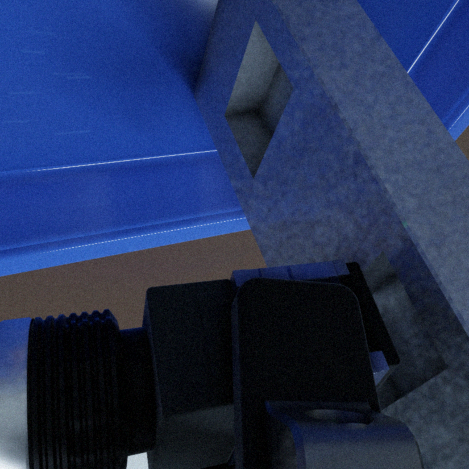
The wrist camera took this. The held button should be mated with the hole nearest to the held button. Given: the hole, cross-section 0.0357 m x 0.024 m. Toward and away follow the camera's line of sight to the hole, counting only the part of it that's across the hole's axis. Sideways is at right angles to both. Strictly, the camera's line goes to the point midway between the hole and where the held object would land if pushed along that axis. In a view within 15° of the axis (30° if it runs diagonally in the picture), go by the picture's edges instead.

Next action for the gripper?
Tilt the held button's back end 9 deg toward the bottom of the picture and 4 deg toward the viewer, pivoting on its leading end. Roll it 8 deg clockwise, as seen from its back end. Move the held button 2.4 mm toward the viewer. Then slide it straight in.
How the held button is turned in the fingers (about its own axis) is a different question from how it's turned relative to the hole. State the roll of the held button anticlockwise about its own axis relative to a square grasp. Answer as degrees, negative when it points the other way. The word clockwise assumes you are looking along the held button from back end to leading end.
+1
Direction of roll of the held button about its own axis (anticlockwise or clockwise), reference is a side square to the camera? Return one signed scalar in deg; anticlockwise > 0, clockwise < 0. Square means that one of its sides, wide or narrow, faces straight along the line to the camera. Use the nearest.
+23
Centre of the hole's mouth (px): (372, 341)
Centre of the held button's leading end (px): (349, 351)
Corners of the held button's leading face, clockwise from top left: (358, 259), (403, 361), (341, 435), (311, 344)
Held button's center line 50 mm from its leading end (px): (96, 394)
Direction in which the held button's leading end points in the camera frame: [0.93, -0.04, 0.36]
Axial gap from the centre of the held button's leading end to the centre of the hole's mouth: 4.6 mm
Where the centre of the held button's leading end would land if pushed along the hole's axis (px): (367, 345)
